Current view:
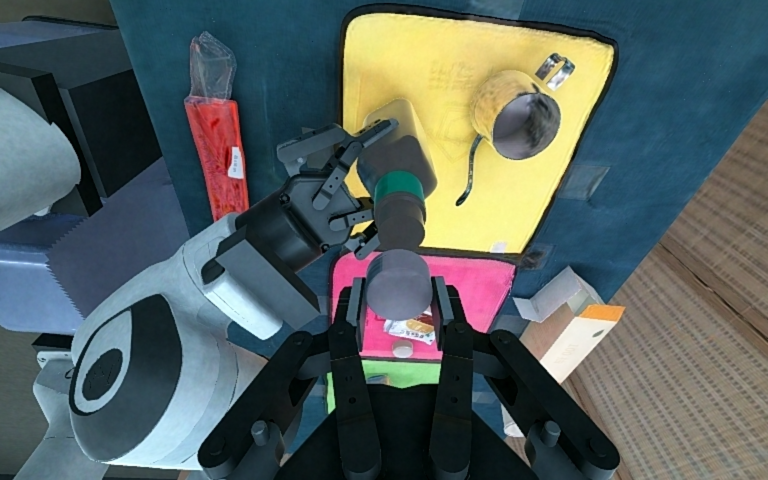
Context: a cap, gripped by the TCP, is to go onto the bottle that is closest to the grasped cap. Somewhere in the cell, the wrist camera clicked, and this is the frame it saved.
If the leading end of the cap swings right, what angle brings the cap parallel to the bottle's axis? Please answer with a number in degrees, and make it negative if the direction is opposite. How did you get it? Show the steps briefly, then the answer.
Leading end at [397, 275]
20 mm back along its center line: [398, 297]
If it were straight, that would be at [399, 300]
The difference has a component of 0.4 px left
At about 1.77 px/mm, that's 0.4 / 1.77 = 0.2 mm
Its back end leans asin(0.2 / 20) = 1° that way, so its leading end points right
Answer: -1
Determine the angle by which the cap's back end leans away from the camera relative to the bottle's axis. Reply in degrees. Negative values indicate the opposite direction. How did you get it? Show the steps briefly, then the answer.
Leading end at [397, 275]
20 mm back along its center line: [398, 297]
If it were straight, that would be at [399, 300]
The difference has a component of 3.0 px closer to the camera
At about 1.2 px/mm, that's 3.0 / 1.2 = 2.5 mm
Its back end leans asin(2.5 / 20) = 7° that way, so its leading end points farther from the camera
Answer: -7
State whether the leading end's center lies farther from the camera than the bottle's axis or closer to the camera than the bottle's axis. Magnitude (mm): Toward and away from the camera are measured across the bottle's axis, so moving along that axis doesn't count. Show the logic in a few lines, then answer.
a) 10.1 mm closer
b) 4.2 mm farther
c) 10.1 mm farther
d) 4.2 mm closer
Leading end at [397, 275], bottle at [401, 235]
Gap along the axis ≈ 27.8 mm
Pushed straight on, it lands at [396, 247]
Its miss has a component of 11.7 px farther from the camera
Scale that way ≈ 1.16 px/mm
Offset = 11.7 / 1.16 = 10.1 mm
Answer: c
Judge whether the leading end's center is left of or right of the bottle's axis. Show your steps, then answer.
Leading end at [397, 275], bottle at [401, 235]
Gap along the axis ≈ 27.8 mm
Pushed straight on, it lands at [396, 247]
Its miss has a component of 5.8 px left
Scale that way ≈ 1.49 px/mm
Offset = 5.8 / 1.49 = 3.9 mm
Answer: left
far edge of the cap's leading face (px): [399, 300]
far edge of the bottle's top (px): [402, 253]
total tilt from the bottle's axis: 7 degrees
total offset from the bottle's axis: 10.8 mm
